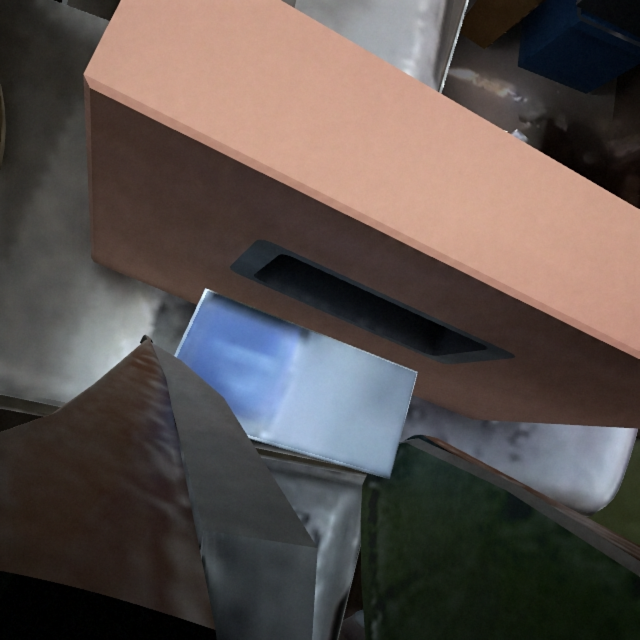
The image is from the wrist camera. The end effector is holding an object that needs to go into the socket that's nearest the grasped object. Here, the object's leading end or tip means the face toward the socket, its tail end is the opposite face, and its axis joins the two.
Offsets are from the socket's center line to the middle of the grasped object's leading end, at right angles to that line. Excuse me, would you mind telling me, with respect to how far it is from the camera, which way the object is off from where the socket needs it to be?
Too near the camera
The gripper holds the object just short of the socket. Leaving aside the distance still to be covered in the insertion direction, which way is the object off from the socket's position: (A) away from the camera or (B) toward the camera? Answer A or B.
B
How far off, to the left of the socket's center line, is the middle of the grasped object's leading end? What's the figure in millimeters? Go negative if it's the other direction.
+6.9
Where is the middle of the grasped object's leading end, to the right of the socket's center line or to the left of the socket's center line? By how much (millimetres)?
6.9 mm left
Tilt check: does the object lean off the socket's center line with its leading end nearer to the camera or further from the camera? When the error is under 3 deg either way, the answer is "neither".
neither
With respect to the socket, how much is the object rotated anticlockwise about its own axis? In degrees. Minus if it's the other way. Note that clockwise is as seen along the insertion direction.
+5.4
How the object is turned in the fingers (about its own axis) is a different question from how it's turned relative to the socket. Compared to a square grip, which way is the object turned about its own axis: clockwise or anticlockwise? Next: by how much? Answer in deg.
7.4 deg anticlockwise
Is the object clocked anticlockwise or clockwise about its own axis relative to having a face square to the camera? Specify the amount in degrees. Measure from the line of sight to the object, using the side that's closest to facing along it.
10.0 deg clockwise
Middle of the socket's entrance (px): (367, 311)
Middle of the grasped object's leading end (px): (304, 336)
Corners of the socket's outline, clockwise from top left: (251, 276), (282, 252), (492, 348), (432, 356)
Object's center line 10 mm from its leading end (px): (279, 408)
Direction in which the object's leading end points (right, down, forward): [0.32, -0.92, 0.22]
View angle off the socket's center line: 74.1 deg
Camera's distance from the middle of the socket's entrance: 8.5 cm
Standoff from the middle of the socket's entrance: 6.6 mm
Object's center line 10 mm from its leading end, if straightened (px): (278, 408)
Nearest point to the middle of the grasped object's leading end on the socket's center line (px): (352, 356)
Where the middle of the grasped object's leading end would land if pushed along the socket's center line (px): (320, 291)
